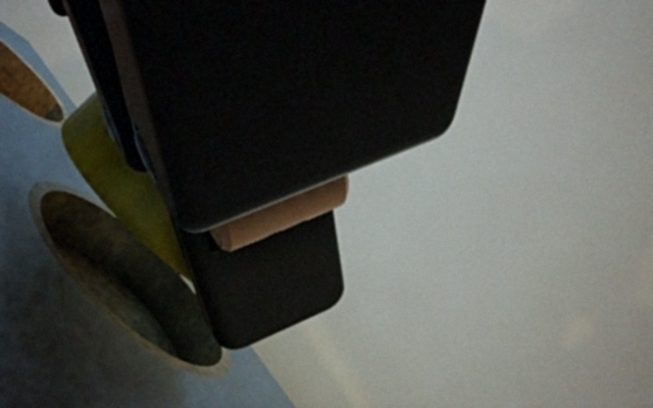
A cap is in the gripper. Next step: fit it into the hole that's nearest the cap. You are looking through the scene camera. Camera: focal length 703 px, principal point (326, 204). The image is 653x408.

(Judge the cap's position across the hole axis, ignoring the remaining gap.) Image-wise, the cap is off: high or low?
High
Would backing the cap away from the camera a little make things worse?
No
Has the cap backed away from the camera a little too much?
No
